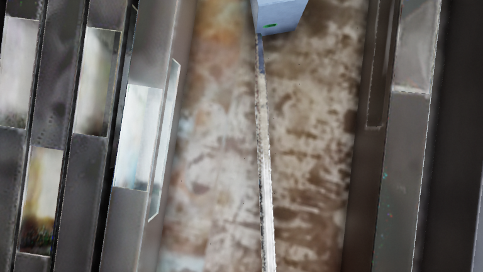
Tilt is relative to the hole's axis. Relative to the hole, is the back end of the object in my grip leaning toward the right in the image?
No
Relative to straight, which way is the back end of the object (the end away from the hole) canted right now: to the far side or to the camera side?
Camera side
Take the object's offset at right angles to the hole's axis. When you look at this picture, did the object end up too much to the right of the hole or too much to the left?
left
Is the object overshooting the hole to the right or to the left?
left
